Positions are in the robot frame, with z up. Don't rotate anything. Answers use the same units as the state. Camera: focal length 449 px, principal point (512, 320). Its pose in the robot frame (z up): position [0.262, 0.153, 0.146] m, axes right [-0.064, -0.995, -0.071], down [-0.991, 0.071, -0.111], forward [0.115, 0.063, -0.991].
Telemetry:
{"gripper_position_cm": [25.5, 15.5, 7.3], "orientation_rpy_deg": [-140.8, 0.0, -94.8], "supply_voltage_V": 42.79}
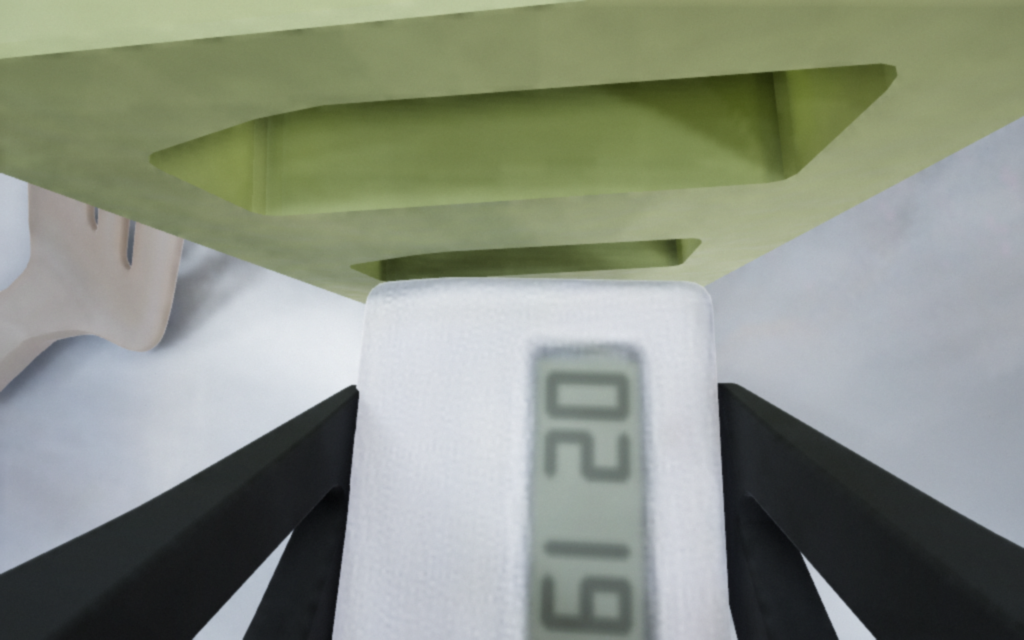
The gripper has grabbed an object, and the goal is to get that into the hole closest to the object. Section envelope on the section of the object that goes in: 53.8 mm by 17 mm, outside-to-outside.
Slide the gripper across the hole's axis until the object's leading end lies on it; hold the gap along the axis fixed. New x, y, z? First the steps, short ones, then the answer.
Now at [25.5, 15.5, 7.3]
Move by [0.0, 0.2, 0.1]
x: 25.5 + 0.0 = 25.5
y: 15.5 + 0.2 = 15.7
z: 7.3 + 0.1 = 7.4
=> [25.5, 15.7, 7.4]
